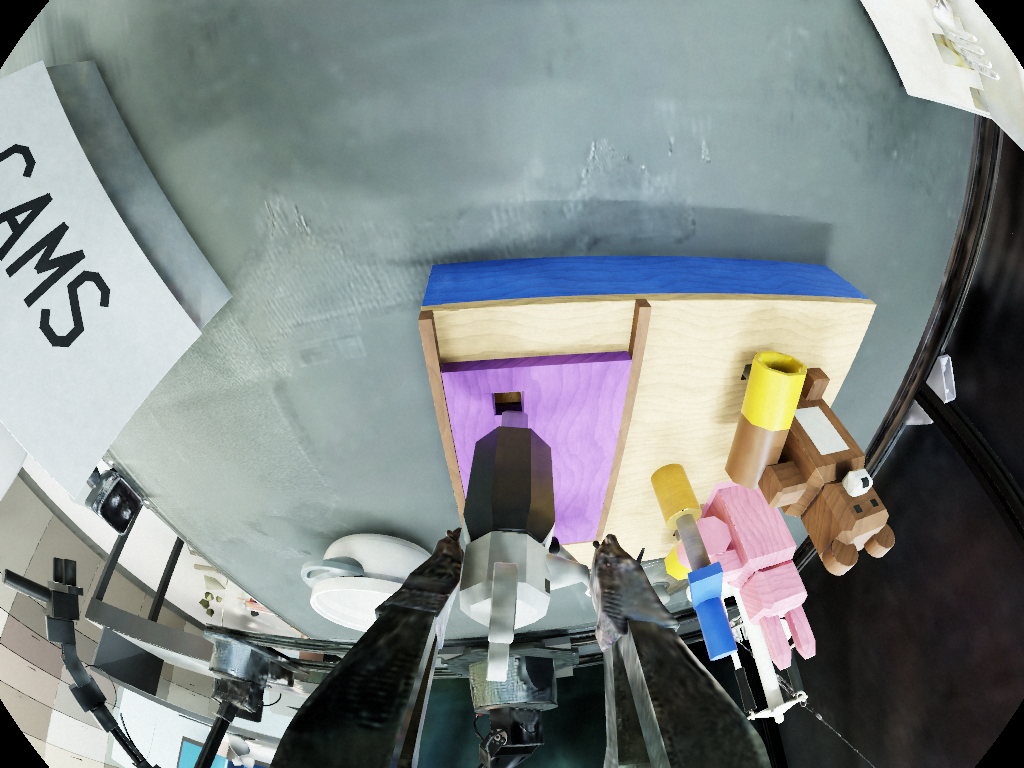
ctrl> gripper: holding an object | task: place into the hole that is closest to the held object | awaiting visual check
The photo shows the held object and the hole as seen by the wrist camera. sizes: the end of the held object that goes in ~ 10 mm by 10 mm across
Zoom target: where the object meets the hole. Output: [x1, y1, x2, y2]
[420, 340, 580, 500]
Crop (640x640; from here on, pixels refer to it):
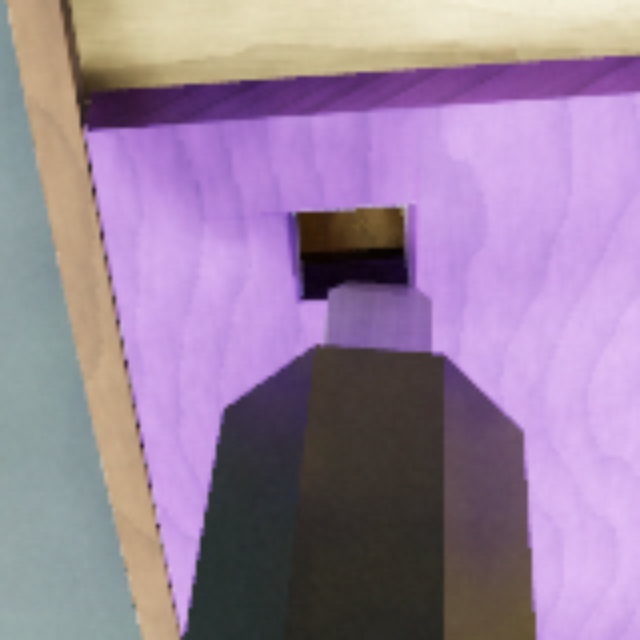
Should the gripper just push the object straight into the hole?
No. Swing the object's back end 5 degrees to the right and 9 degrees away from the viewer, pivoting on its leading end. Twist it 6 degrees anticlockwise, as seen from its back end. Move the object 1.9 mm to the left and 4.4 mm toward the viewer. Then guide it straight in.
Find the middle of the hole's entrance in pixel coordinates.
(353, 257)
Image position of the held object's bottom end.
(378, 312)
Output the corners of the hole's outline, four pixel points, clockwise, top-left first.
(291, 216), (411, 208), (413, 296), (298, 303)
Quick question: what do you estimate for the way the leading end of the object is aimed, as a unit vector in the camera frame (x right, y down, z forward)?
[0.04, -0.50, 0.87]
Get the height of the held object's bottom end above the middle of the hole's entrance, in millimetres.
3.6
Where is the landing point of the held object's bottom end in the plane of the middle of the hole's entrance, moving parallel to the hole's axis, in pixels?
(375, 287)
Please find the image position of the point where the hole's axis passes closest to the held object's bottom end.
(356, 281)
